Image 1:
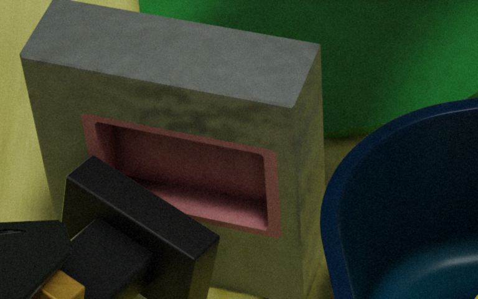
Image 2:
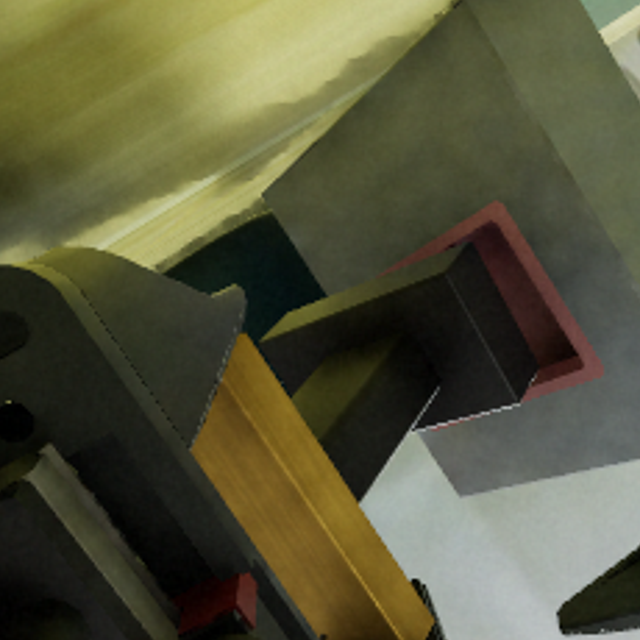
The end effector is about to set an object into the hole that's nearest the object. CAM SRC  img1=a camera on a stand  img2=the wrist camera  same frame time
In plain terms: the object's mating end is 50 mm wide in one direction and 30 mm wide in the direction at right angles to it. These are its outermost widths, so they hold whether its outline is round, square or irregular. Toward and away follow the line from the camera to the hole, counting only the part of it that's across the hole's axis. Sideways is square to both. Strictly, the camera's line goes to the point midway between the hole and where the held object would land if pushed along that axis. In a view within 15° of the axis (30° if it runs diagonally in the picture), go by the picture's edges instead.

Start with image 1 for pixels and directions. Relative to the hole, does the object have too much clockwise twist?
Yes.
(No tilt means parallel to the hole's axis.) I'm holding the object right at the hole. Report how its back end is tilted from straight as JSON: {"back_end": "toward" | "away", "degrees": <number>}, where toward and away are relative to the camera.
{"back_end": "toward", "degrees": 2}
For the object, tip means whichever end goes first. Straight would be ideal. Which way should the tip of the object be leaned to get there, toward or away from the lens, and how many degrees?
Toward the lens, 2°
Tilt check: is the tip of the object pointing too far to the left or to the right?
right
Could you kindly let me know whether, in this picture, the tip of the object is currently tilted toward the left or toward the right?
The tip is tilted toward the right.
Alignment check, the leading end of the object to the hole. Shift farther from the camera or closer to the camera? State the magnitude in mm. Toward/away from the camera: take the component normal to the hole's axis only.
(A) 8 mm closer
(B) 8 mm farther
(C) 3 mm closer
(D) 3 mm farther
A
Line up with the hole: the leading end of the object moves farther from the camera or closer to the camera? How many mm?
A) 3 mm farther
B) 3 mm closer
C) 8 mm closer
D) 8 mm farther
C
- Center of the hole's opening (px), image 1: (182, 176)
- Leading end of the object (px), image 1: (151, 225)
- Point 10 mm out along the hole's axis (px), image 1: (171, 199)
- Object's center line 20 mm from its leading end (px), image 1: (111, 261)
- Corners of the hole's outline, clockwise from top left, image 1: (94, 121), (263, 154), (268, 231), (107, 197)
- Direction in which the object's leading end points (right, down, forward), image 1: [0.57, -0.51, 0.64]
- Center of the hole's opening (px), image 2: (460, 331)
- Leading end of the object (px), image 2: (408, 338)
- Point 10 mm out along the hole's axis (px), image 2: (432, 353)
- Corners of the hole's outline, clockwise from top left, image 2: (357, 301), (493, 218), (586, 367), (434, 420)
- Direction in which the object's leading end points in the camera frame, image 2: [0.42, -0.56, 0.72]
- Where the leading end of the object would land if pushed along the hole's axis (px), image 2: (458, 301)
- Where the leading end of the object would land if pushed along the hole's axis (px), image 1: (169, 187)
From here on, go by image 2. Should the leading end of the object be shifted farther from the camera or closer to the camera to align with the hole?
Farther
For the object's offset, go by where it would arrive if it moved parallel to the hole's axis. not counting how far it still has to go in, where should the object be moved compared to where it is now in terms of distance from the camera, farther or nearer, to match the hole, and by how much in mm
farther, 6 mm
